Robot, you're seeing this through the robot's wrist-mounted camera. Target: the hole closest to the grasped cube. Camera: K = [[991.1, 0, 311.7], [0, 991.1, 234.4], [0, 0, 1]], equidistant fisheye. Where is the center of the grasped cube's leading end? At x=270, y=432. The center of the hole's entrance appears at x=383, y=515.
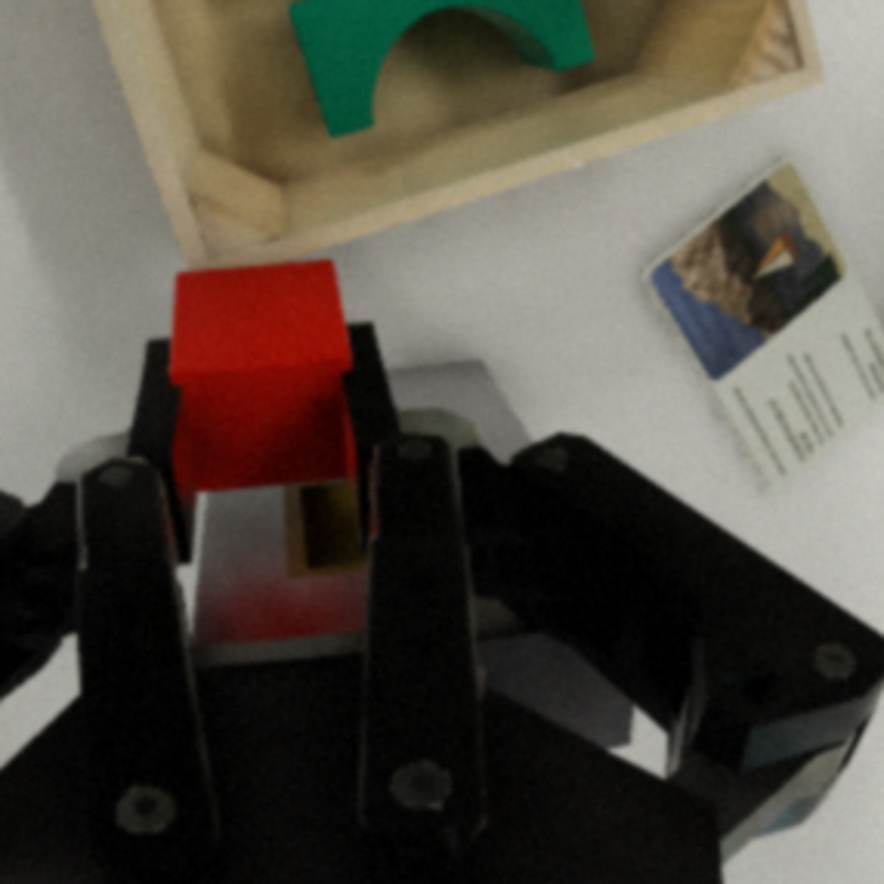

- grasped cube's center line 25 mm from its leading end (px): x=258, y=325
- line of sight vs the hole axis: 62°
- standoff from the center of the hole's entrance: 13.9 mm
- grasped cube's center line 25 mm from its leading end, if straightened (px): x=255, y=305
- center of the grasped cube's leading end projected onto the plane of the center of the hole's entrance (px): x=277, y=497
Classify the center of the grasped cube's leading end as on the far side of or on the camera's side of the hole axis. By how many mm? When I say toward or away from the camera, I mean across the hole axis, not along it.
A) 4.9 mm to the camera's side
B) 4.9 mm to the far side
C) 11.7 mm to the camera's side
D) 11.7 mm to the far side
D
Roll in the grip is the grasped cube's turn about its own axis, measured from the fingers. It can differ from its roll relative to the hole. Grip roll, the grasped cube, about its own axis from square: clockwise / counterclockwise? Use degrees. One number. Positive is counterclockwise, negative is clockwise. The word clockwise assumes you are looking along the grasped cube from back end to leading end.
0
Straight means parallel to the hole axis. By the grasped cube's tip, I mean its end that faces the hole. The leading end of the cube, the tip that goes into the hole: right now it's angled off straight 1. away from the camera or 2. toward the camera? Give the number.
1
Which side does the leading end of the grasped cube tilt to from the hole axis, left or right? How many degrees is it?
left, 1°
